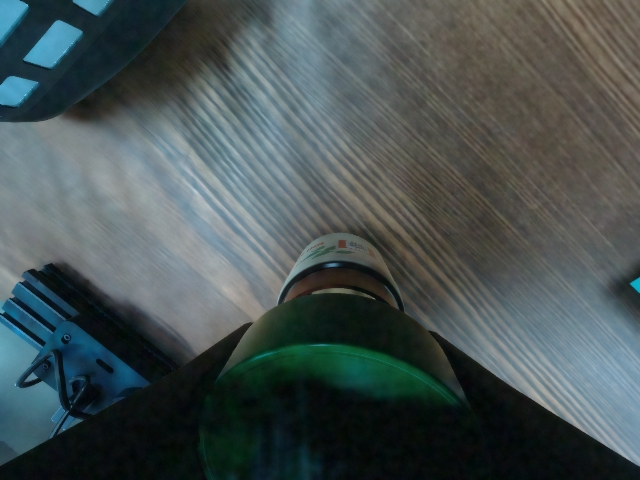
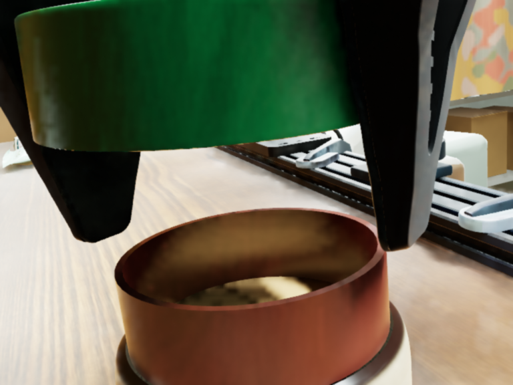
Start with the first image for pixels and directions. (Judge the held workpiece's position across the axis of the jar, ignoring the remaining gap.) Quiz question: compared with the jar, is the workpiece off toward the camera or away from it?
Toward it
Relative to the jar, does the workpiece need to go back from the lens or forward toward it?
Back from the lens, 7 mm.
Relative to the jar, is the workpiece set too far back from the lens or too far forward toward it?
Too far forward toward the lens, 7 mm.
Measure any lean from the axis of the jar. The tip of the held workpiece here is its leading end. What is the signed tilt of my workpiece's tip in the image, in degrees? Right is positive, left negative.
2°
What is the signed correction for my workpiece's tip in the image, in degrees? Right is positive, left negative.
-2°
